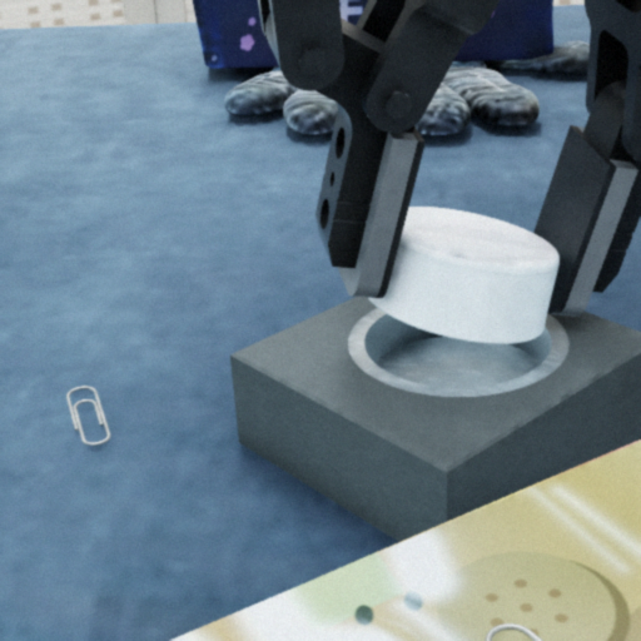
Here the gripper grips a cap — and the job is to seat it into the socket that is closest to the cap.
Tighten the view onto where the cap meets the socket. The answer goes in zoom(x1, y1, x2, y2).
zoom(290, 160, 640, 510)
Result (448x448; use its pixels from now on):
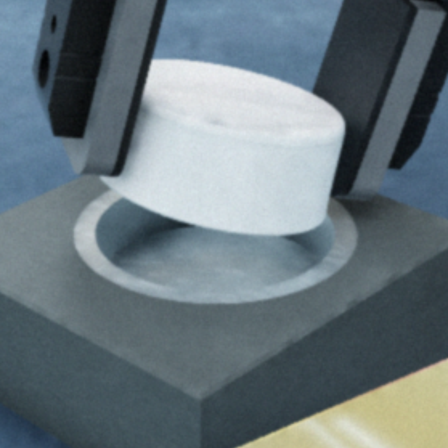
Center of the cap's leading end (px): [209, 188]
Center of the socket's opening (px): [213, 230]
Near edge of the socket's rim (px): [214, 291]
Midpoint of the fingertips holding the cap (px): [220, 135]
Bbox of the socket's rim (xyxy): [95, 176, 334, 291]
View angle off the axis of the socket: 61°
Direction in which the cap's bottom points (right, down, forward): [-0.18, 0.92, 0.35]
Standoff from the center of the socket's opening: 7.3 mm
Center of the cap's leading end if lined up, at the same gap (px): [213, 192]
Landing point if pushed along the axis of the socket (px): [209, 225]
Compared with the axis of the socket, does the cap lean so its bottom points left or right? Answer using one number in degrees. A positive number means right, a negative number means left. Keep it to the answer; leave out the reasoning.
-13
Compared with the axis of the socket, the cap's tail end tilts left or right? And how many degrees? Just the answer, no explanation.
Right, 13°
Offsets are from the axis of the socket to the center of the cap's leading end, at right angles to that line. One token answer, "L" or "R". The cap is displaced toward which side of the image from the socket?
L
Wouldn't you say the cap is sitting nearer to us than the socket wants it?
No
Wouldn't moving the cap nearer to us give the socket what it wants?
Yes
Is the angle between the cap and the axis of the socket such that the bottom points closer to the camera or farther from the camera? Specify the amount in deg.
Closer, 8°
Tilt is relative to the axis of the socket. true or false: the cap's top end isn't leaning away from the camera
false
